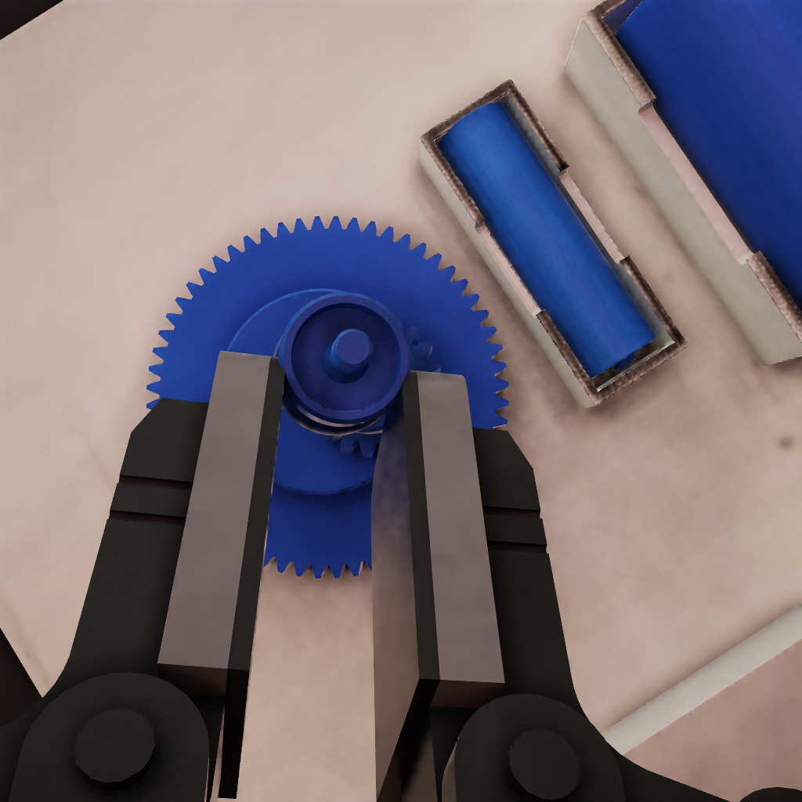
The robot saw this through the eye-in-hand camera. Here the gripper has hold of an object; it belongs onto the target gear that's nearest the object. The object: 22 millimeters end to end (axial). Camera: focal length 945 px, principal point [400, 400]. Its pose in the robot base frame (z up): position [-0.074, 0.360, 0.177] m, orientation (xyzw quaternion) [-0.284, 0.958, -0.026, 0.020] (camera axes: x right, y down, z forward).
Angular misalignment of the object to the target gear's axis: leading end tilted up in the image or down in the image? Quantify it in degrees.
Down, 1°
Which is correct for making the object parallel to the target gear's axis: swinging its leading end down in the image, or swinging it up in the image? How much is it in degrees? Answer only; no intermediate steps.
Up, 1°
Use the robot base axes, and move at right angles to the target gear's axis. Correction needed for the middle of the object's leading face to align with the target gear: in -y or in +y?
-y
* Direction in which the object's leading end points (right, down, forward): [-0.15, 0.07, 0.99]
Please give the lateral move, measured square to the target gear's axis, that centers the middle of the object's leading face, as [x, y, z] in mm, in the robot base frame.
[-1.0, -2.4, 0.0]
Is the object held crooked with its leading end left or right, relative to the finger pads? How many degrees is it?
0°
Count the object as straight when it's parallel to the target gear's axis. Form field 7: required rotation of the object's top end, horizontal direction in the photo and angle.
Left, 10°
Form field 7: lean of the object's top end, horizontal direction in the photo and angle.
Right, 10°
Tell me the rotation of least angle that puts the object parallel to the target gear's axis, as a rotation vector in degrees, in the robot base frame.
[-6, 8, 0]
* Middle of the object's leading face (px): [334, 373]
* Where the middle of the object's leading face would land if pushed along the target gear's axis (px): [349, 387]
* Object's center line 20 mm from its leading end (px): [351, 350]
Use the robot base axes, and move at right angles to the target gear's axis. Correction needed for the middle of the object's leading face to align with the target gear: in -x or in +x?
-x
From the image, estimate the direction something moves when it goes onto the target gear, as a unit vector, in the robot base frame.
[0.00, 0.00, -1.00]
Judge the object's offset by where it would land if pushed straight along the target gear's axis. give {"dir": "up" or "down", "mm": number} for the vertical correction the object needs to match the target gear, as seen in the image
{"dir": "up", "mm": 1.5}
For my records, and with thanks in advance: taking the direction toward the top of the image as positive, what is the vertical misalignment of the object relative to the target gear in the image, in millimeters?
-1.5 mm
